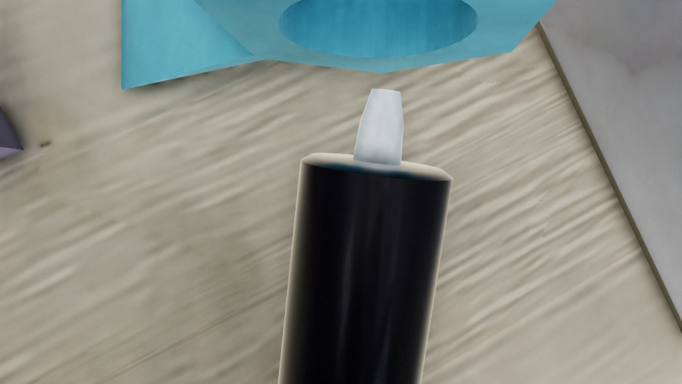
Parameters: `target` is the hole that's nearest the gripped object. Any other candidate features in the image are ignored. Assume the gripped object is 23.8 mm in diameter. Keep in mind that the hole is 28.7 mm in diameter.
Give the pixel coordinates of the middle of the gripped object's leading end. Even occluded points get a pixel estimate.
(386,90)

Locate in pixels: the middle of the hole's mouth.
(376,29)

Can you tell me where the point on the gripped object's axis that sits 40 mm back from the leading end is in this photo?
(354,333)

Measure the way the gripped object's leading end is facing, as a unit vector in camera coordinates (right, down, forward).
[0.11, -0.98, -0.15]

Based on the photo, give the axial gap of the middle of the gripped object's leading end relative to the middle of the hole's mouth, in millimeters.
8.4 mm

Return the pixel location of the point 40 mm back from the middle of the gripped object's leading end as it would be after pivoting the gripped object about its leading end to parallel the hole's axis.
(382,349)

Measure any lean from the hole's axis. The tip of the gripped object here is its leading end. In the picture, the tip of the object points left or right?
right

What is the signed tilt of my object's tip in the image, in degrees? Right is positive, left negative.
7°

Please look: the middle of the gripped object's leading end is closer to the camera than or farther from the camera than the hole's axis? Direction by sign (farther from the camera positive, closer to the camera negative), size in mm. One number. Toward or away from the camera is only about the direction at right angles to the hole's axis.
2.8

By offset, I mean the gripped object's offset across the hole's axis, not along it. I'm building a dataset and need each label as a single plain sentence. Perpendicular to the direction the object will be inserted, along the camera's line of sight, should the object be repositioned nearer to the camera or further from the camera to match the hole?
It should be repositioned nearer to the camera.

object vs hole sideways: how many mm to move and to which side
1.6 mm, left

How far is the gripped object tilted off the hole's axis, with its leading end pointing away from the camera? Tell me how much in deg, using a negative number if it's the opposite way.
-7
